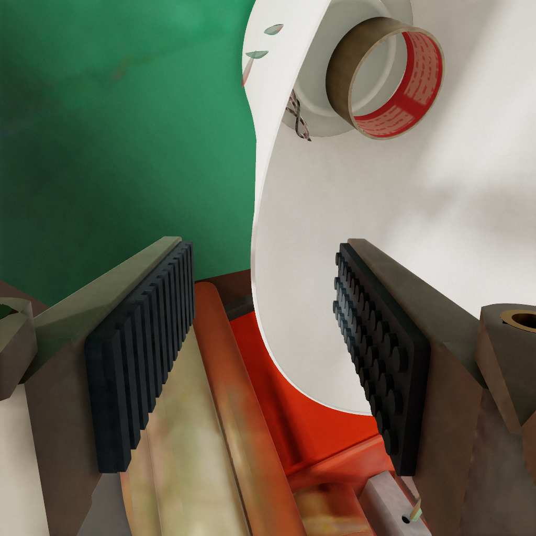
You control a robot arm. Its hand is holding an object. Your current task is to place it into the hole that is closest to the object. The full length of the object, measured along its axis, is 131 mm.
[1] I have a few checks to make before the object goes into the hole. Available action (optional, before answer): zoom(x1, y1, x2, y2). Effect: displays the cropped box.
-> zoom(370, 436, 470, 536)
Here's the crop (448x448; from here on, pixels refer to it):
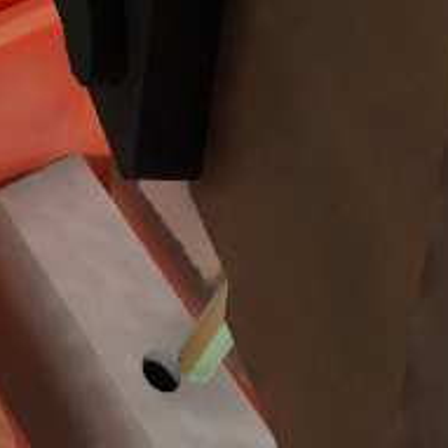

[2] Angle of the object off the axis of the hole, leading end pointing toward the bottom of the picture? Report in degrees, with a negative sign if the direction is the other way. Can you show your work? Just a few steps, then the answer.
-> Leading end at (194, 364)
20 mm back along its center line: (219, 325)
If it were straight, that would be at (224, 323)
The difference has a component of 3.0 px toward the bottom of the picture
At about 5.78 px/mm, that's 3.0 / 5.78 = 0.5 mm
Its back end leans asin(0.5 / 20) = 1° that way, so its leading end points toward the top of the picture
Final answer: -1

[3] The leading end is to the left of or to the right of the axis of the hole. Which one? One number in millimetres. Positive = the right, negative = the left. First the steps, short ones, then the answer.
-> Leading end at (194, 364), hole at (161, 371)
Gap along the axis ≈ 7.2 mm
Pushed straight in, it lands at (183, 379)
Its miss has a component of 20.8 px to the right
Scale that way ≈ 4.87 px/mm
Offset = 20.8 / 4.87 = 4.3 mm
Final answer: 4.3

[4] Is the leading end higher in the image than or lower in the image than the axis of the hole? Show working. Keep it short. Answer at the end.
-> Leading end at (194, 364), hole at (161, 371)
Gap along the axis ≈ 7.2 mm
Pushed straight in, it lands at (183, 379)
Its miss has a component of 7.0 px toward the bottom of the picture
Scale that way ≈ 5.59 px/mm
Offset = 7.0 / 5.59 = 1.3 mm
Final answer: lower

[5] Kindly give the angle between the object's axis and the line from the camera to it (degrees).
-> 26

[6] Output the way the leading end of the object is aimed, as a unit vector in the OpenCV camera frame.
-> [-0.02, 0.76, 0.65]

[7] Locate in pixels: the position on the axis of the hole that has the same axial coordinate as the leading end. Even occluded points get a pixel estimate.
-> (171, 357)

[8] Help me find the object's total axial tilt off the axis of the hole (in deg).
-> 3
